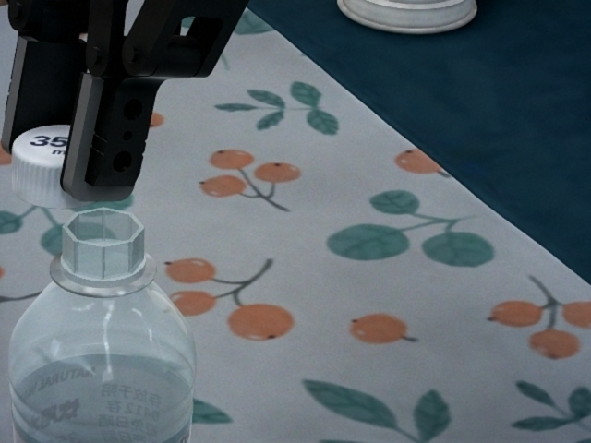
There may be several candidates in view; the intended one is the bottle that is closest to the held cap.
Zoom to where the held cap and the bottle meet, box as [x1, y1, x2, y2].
[0, 100, 230, 330]
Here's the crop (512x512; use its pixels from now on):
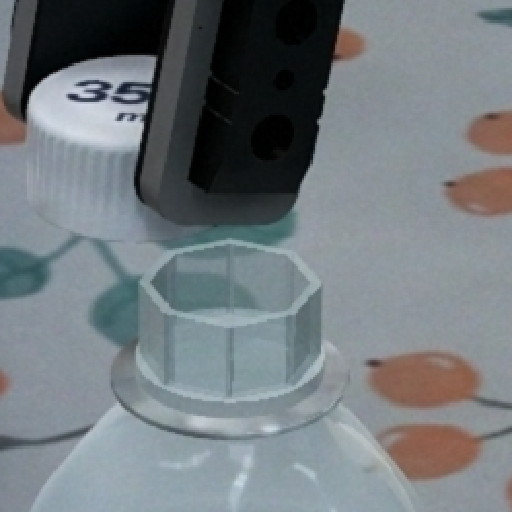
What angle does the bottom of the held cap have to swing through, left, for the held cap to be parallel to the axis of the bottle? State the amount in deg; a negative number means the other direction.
0
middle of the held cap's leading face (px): (137, 194)
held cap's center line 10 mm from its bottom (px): (137, 128)
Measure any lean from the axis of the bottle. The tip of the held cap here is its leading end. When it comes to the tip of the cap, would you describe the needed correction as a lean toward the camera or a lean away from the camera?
Away
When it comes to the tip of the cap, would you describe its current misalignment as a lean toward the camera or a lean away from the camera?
Toward
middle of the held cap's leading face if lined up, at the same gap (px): (230, 229)
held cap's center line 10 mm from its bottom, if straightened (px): (136, 129)
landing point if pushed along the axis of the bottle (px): (137, 247)
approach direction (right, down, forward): [-0.04, 0.87, 0.49]
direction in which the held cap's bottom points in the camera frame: [-0.04, 0.89, 0.45]
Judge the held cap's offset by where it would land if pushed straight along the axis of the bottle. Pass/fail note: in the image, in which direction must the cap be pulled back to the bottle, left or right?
Right
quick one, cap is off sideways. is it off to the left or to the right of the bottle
to the left
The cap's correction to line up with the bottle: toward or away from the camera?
Toward
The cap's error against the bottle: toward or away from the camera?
Away
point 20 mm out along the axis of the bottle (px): (230, 151)
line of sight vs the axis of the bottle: 61 degrees
